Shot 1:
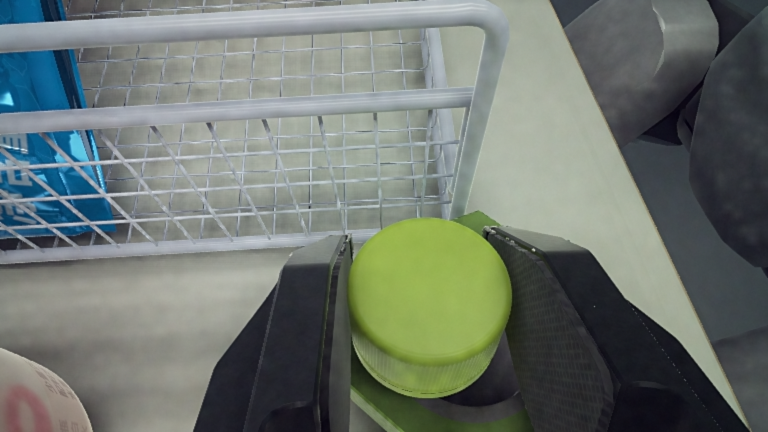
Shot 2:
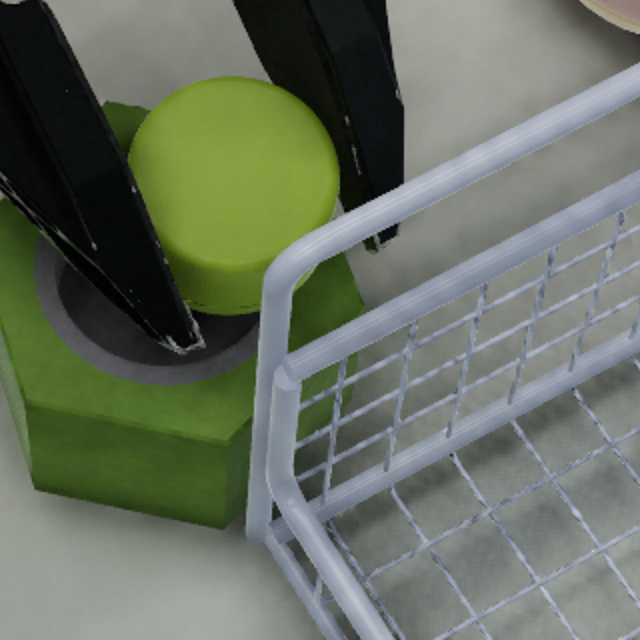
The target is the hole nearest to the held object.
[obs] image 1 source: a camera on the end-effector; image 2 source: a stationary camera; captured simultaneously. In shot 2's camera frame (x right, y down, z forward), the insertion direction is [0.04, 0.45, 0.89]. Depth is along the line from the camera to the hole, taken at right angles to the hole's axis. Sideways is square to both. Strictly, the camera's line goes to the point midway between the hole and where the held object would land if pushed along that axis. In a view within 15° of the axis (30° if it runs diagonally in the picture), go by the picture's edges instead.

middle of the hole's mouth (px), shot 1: [468, 327]
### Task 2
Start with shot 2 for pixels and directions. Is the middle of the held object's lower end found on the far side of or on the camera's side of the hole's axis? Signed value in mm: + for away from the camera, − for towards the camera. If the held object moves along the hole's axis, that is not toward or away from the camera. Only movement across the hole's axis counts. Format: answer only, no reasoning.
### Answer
+5.2
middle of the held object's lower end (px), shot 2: [224, 217]
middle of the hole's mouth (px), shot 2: [165, 265]
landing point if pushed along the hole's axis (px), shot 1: [422, 330]
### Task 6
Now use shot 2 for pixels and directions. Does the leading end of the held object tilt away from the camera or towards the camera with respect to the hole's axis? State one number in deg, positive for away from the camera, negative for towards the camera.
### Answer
+7
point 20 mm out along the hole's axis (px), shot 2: [164, 198]
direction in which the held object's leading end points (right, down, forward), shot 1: [0.01, 0.58, 0.81]
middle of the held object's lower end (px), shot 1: [423, 324]
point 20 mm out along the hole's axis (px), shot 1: [483, 296]
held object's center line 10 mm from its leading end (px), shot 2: [230, 192]
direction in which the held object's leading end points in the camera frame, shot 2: [-0.01, 0.33, 0.94]
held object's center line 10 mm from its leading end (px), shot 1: [426, 302]
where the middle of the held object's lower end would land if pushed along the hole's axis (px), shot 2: [224, 234]
